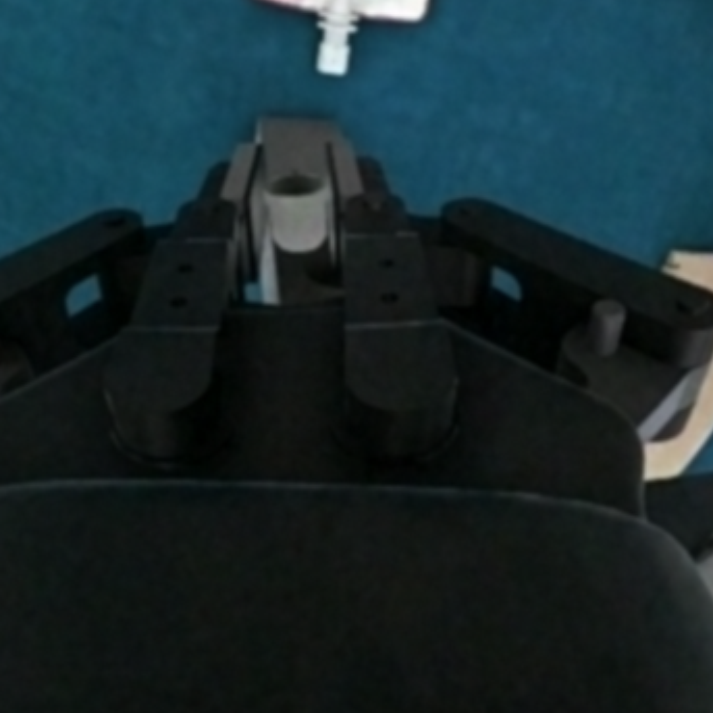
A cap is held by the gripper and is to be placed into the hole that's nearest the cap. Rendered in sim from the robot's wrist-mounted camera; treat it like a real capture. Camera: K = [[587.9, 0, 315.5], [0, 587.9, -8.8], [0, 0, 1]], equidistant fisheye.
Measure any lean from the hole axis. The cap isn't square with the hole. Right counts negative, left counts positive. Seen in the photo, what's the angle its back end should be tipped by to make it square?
-8.7°
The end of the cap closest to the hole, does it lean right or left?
It leans right.
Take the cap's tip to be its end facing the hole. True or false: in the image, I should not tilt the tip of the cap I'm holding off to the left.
False
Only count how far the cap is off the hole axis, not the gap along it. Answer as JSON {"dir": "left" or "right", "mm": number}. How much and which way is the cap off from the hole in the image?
{"dir": "left", "mm": 11.4}
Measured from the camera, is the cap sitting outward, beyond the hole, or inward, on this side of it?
Outward
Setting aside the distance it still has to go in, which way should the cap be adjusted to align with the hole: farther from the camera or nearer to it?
Nearer
